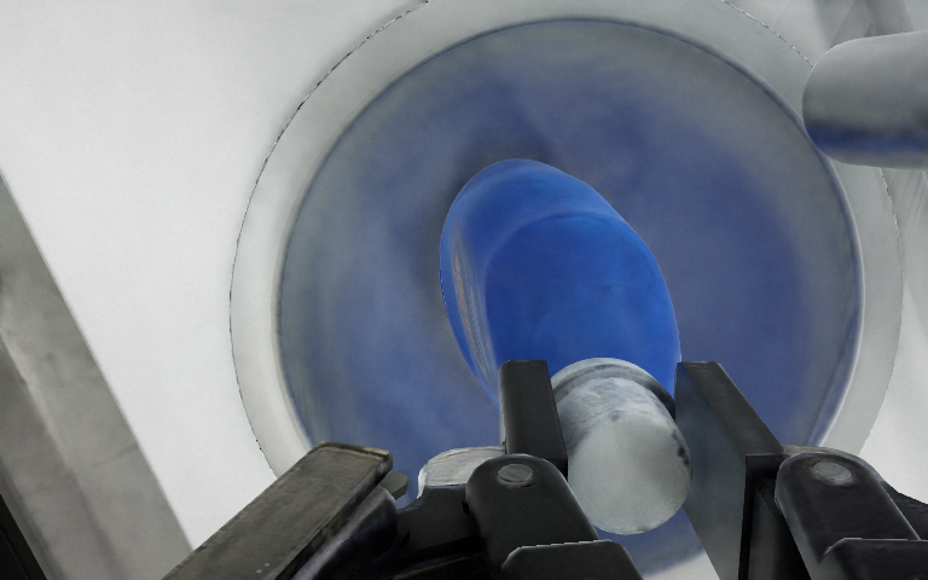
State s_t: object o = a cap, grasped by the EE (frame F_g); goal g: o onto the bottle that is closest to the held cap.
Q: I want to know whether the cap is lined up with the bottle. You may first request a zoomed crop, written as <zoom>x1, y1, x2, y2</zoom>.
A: <zoom>440, 270, 710, 540</zoom>
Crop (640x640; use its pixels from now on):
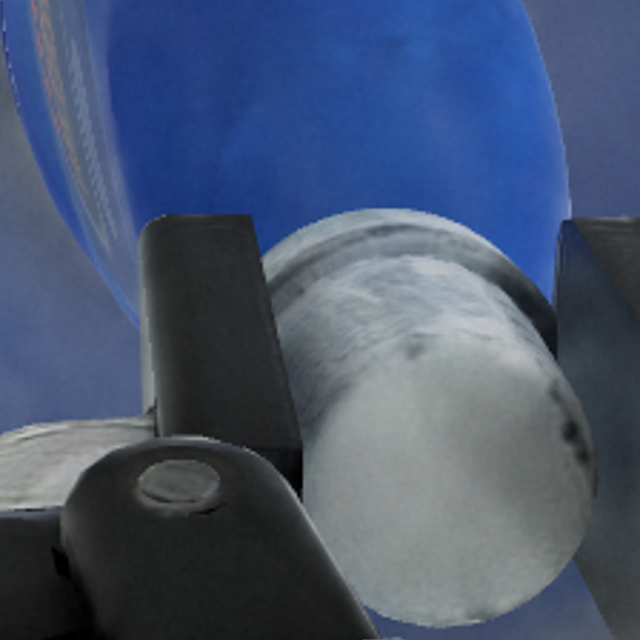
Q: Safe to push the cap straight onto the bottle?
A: No. Tilt the cap's tail end 3° toward the bottom of the picture, pivoting on its leading end. Move the cap 7.2 mm to the right. Then slide it straight on.
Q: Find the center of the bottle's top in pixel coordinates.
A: (394, 266)
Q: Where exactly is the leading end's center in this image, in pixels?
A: (379, 380)
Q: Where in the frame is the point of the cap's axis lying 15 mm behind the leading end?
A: (420, 440)
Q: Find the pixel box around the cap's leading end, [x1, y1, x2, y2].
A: [203, 206, 554, 550]
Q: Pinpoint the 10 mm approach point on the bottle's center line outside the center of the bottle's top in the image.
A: (421, 299)
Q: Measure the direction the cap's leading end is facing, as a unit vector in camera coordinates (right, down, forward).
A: [-0.05, -0.13, 0.99]
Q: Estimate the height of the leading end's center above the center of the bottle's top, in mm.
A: 28.2
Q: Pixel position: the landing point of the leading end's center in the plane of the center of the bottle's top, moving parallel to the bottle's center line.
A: (308, 275)
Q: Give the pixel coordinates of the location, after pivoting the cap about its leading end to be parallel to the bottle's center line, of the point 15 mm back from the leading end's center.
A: (427, 451)
